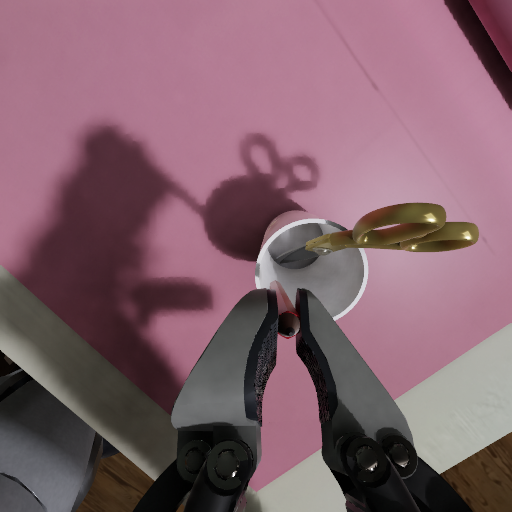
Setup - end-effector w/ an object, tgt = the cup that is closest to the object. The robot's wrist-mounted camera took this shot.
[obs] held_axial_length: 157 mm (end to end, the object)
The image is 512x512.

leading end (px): (275, 286)
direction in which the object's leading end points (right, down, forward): [0.03, 0.01, 1.00]
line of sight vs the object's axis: 5°
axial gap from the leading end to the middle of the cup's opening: 9 mm
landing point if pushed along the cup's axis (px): (274, 281)
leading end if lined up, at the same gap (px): (313, 278)
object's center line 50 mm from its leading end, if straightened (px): (279, 317)
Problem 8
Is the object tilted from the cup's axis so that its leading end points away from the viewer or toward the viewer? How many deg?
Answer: away, 16°
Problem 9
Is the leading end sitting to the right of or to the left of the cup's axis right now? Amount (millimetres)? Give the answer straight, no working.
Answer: left, 28 mm
